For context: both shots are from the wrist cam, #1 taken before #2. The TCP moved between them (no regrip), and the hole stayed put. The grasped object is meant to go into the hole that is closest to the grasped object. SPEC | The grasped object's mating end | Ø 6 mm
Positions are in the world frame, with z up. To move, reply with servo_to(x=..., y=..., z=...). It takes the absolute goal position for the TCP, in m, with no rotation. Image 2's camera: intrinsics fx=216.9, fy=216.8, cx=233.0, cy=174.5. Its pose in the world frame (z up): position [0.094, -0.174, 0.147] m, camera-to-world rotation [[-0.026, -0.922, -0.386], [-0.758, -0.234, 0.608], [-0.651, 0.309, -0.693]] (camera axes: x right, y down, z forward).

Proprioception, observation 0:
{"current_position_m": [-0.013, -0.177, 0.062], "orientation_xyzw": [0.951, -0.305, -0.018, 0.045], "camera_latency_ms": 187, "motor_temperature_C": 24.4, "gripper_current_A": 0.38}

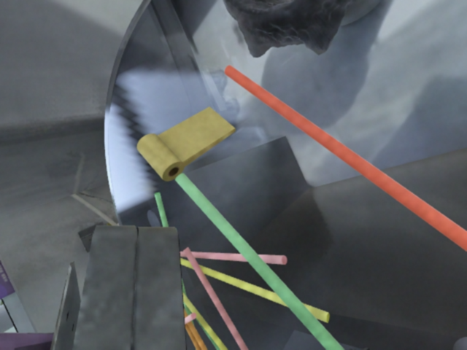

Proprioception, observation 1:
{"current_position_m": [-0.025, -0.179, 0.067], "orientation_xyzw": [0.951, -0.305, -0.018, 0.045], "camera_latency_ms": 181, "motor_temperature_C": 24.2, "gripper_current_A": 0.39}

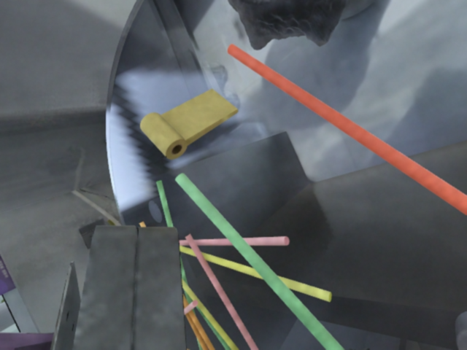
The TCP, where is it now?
[-0.025, -0.179, 0.067]
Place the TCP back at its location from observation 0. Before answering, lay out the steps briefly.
Now at [-0.025, -0.179, 0.067]
Move by [0.012, 0.002, -0.005]
x: -0.025 + 0.012 = -0.013
y: -0.179 + 0.002 = -0.177
z: 0.067 - 0.005 = 0.062
Answer: servo_to(x=-0.013, y=-0.177, z=0.062)
